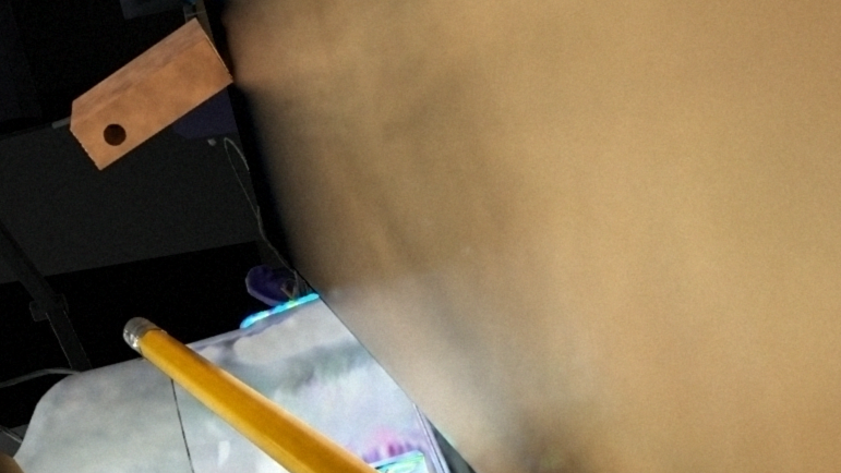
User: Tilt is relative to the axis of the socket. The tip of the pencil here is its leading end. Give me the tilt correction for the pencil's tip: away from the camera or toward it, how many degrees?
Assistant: Toward the camera, 16°
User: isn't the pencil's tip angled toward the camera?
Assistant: no
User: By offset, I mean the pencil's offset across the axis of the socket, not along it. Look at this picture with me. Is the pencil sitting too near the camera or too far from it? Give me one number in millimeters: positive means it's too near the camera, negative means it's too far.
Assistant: +1.2 mm
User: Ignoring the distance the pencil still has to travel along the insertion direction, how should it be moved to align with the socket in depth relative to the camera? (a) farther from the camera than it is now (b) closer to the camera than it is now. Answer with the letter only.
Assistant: a
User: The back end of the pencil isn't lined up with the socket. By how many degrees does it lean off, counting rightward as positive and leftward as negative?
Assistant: +14°
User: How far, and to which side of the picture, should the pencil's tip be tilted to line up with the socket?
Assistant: 14° to the right
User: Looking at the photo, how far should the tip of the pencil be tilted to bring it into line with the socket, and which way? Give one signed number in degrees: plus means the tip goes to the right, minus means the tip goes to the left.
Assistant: 14°
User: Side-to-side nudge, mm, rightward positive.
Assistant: -2.9 mm
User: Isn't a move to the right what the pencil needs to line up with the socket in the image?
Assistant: No
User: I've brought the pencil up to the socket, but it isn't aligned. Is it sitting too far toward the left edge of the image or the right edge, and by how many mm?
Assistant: The right edge, 2.9 mm
